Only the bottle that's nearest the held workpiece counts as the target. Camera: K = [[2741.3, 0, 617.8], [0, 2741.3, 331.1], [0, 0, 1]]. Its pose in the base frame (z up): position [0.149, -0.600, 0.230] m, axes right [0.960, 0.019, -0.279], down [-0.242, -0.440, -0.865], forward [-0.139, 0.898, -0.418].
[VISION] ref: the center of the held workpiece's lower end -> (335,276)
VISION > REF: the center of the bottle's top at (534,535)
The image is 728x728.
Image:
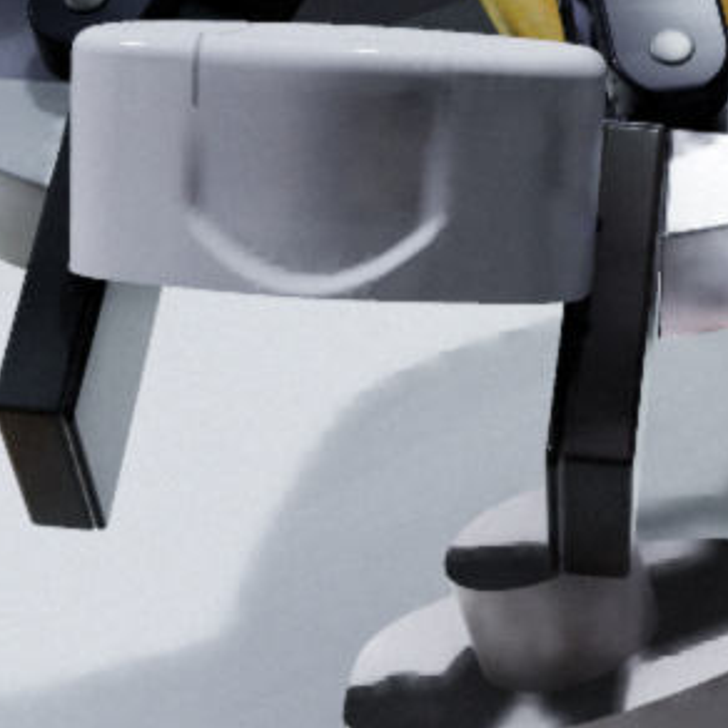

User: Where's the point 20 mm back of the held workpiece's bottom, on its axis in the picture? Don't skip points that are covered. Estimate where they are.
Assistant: (343,50)

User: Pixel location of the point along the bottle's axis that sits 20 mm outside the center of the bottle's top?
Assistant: (470,353)

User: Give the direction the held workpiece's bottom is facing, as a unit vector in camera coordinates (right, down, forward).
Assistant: [-0.05, 0.99, 0.16]

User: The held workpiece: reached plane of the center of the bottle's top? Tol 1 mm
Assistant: No

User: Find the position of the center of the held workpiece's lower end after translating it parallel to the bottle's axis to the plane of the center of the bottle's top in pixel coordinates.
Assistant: (447,580)

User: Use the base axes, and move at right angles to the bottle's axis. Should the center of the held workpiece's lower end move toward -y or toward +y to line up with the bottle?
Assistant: +y

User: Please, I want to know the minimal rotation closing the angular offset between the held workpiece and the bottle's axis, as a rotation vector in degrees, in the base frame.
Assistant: [17, -18, 0]

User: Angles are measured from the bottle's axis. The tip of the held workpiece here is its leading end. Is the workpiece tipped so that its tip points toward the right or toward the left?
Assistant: Its tip points toward the left.

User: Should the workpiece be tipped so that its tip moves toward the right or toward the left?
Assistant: Its tip should move toward the right.

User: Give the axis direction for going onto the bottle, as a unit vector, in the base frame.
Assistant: [0.00, 0.00, -1.00]

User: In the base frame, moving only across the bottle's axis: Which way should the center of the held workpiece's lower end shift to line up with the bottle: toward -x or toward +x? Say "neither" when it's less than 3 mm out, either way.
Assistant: +x

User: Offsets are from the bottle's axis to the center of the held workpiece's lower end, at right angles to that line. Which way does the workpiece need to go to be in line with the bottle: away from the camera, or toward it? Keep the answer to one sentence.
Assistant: It needs to go away from the camera.

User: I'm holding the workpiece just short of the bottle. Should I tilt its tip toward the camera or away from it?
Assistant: Away from the camera.

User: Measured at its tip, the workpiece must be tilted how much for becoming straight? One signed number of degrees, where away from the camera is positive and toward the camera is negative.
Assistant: +13°

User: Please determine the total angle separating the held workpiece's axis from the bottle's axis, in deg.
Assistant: 25°
